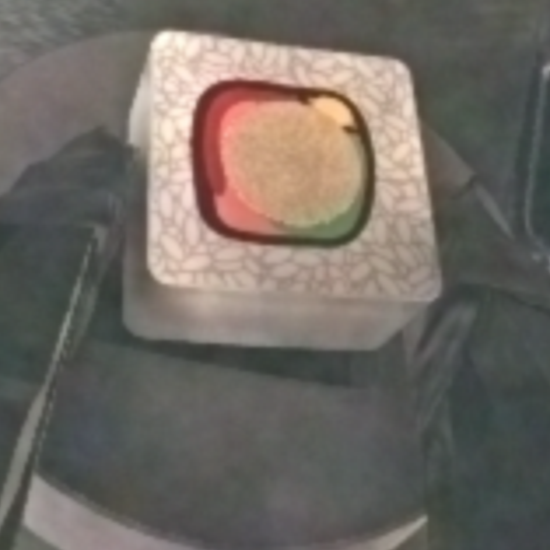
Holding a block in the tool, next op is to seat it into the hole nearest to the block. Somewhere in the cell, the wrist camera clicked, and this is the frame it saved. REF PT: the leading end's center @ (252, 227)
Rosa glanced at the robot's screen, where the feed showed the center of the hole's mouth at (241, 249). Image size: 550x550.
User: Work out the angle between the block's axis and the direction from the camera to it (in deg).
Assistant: 28°
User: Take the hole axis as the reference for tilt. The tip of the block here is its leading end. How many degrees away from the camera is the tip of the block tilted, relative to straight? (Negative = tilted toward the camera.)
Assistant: 11°
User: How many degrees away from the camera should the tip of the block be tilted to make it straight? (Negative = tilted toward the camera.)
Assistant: -11°
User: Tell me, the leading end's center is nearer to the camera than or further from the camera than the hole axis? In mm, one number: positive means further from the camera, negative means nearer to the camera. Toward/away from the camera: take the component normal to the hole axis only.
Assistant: 0.2
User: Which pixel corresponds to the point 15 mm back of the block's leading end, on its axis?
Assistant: (280, 183)
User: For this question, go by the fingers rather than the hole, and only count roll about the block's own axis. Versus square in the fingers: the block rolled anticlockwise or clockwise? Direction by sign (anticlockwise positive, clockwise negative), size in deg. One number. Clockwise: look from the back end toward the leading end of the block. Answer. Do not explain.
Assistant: 9
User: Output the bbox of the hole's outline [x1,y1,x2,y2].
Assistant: [79, 117, 379, 391]
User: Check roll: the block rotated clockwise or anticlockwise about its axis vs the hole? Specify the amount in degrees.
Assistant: anticlockwise, 8°
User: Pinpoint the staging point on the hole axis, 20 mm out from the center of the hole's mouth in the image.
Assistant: (277, 168)
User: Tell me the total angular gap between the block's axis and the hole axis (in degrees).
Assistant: 11°
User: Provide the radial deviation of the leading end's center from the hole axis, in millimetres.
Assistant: 0.3 mm
